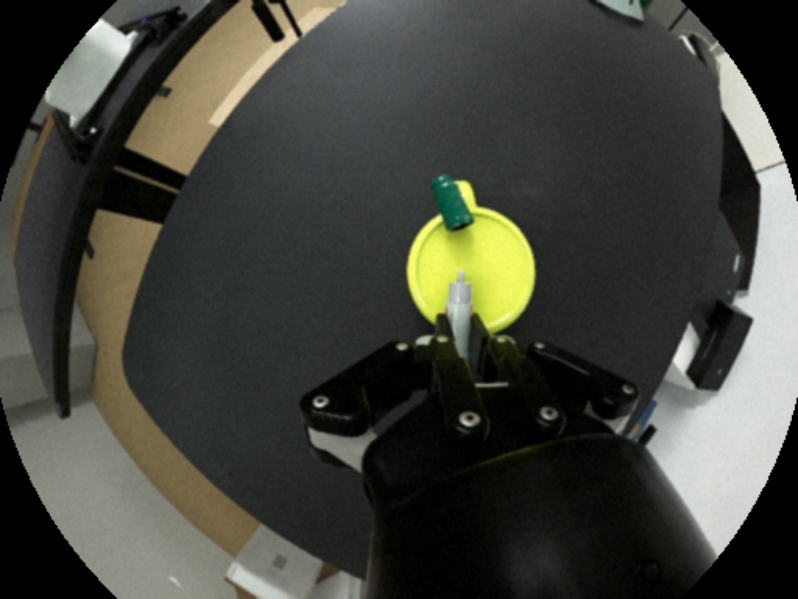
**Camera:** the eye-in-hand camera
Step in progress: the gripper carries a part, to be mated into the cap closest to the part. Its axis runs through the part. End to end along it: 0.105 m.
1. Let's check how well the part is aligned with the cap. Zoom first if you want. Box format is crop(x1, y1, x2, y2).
crop(410, 210, 600, 400)
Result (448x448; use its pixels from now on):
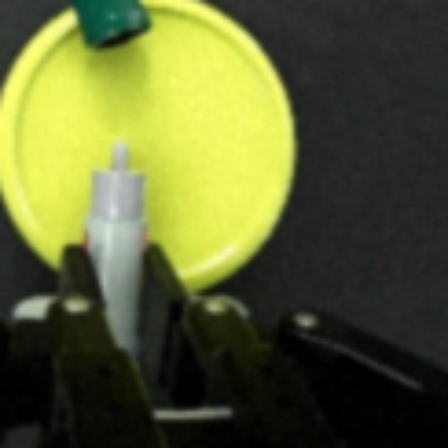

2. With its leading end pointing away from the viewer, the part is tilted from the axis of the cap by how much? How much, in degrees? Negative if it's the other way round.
-2

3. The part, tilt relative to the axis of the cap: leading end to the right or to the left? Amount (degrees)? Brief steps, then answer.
Leading end at [120, 141]
30 mm back along its center line: [114, 261]
If it were straight, that would be at [160, 255]
The difference has a component of 46.0 px to the left
At about 3.95 px/mm, that's 46.0 / 3.95 = 11.6 mm
Its back end leans asin(11.6 / 30) = 23° that way, so its leading end points to the right
So: Right, 23°

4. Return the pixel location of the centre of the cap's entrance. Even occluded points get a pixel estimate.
[120, 39]

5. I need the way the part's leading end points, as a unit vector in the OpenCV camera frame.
[0.03, -0.99, -0.13]

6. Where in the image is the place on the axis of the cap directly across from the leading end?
[154, 129]

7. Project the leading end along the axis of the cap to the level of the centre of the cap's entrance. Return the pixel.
[85, 49]

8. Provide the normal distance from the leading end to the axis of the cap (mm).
10.2 mm
